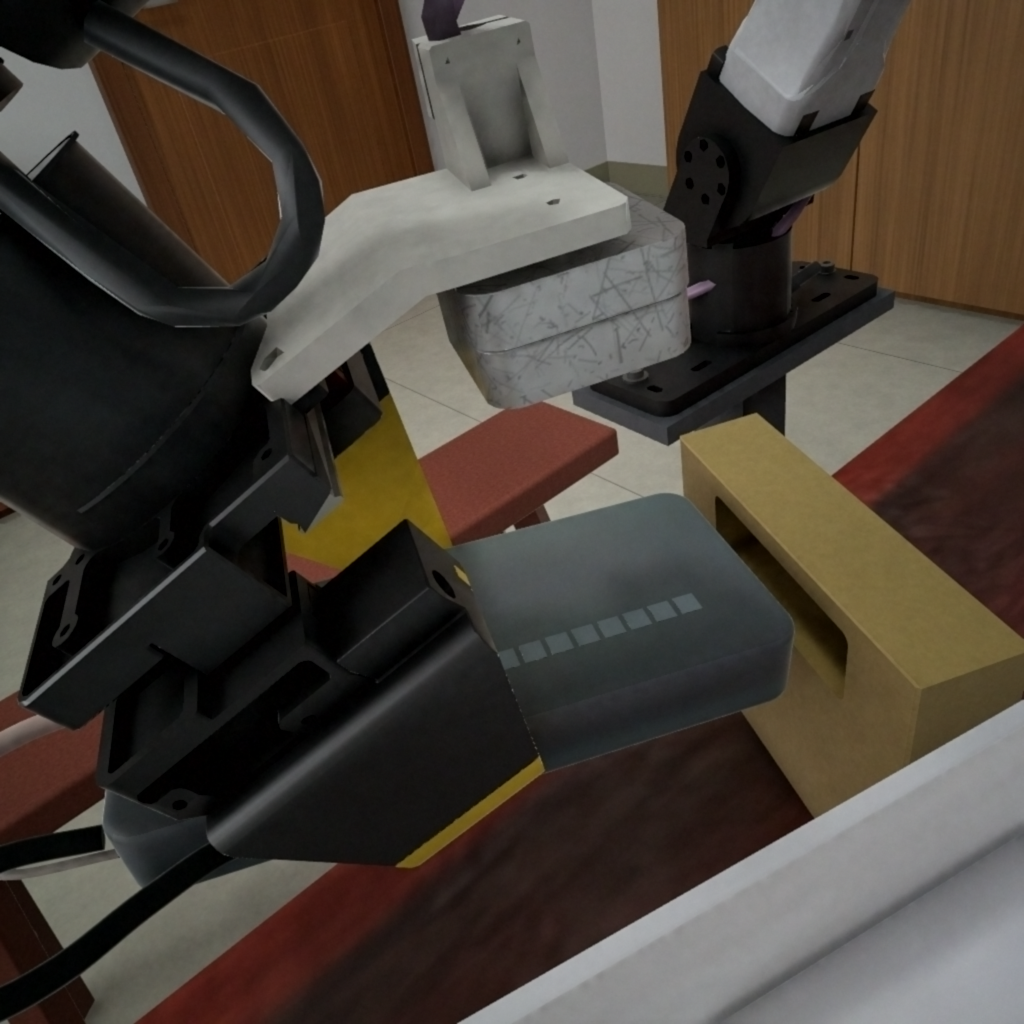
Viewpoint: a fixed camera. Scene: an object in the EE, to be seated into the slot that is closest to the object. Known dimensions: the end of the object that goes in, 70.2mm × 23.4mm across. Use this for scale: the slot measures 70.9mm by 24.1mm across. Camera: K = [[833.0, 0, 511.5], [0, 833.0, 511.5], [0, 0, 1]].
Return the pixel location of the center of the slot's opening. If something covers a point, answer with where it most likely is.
(773, 588)
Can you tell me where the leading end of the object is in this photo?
(735, 580)
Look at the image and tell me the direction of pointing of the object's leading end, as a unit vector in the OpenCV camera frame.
[0.95, -0.24, 0.18]
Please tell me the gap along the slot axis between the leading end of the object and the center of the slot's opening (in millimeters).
11.0 mm
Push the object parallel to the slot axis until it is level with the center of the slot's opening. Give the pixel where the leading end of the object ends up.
(770, 569)
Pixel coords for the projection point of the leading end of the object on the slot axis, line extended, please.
(738, 600)
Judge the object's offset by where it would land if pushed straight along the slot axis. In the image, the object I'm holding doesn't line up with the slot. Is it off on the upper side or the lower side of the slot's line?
upper
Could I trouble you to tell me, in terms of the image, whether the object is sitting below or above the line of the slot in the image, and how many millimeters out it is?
Above, 5.4 mm
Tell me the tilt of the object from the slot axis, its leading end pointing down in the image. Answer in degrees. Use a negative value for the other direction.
2
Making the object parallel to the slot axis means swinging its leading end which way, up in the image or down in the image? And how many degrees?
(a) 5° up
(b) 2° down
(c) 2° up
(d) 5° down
c
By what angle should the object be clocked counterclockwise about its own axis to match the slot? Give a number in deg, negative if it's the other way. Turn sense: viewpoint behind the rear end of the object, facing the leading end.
1
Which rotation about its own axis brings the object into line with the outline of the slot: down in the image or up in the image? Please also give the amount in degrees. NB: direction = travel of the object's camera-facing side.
up, 1°
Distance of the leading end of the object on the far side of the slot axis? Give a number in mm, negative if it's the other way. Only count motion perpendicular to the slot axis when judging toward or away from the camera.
-3.2
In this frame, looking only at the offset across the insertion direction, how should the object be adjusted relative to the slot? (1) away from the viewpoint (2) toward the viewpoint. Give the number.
1
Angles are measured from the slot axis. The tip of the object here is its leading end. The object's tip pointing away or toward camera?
away
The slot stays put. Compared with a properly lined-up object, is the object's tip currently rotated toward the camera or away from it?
The tip is rotated 4° away from the camera.
